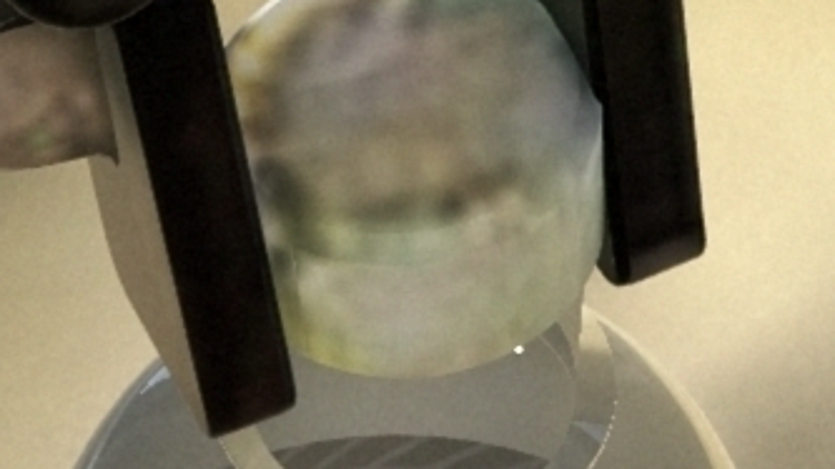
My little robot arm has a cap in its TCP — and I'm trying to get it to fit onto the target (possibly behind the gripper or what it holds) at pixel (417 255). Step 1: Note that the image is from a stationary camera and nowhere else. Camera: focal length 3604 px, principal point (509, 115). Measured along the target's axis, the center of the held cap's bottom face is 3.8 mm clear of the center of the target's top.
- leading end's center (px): (412, 220)
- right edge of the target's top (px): (588, 261)
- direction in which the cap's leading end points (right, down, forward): [0.04, 0.64, 0.77]
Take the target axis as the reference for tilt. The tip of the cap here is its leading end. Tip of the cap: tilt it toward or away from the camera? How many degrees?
Toward, 6°
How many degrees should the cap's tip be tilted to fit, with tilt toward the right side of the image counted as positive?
-4°
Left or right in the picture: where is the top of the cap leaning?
Left
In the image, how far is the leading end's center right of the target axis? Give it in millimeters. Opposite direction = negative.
-0.5
